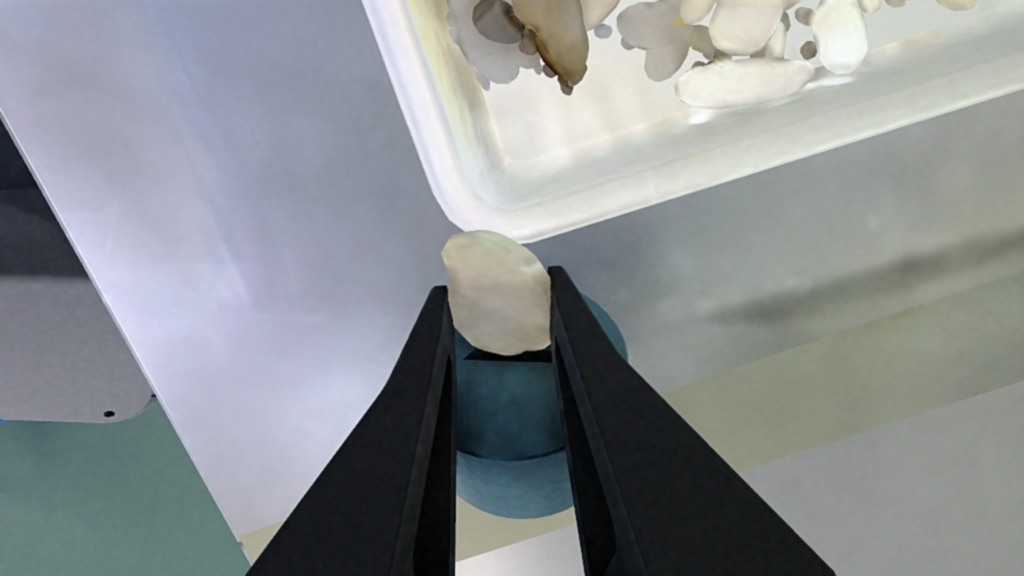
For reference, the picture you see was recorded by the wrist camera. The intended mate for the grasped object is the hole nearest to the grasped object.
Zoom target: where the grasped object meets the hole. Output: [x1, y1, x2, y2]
[340, 120, 620, 400]
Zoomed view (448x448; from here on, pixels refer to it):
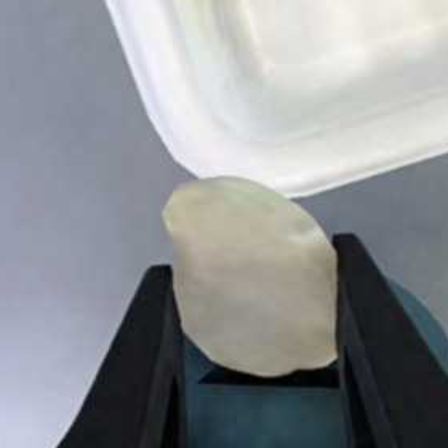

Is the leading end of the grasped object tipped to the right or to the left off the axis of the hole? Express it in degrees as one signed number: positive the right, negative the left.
4.2

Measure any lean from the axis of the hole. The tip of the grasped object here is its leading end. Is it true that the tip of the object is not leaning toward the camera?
Yes

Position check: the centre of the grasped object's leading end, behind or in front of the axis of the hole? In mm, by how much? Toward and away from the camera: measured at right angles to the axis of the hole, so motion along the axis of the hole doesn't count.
0.0 mm

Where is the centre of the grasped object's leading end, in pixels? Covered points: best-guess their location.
(279, 371)

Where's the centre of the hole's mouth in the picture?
(279, 376)

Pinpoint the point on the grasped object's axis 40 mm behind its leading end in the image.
(232, 217)

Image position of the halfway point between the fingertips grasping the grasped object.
(253, 276)

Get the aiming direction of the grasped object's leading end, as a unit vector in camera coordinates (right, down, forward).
[0.15, 0.58, 0.80]

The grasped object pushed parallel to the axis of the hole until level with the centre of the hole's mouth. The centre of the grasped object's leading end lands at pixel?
(279, 376)

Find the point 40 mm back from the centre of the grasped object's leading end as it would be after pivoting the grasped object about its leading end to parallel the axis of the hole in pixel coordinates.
(250, 180)

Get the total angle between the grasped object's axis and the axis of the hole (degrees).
9.7 degrees
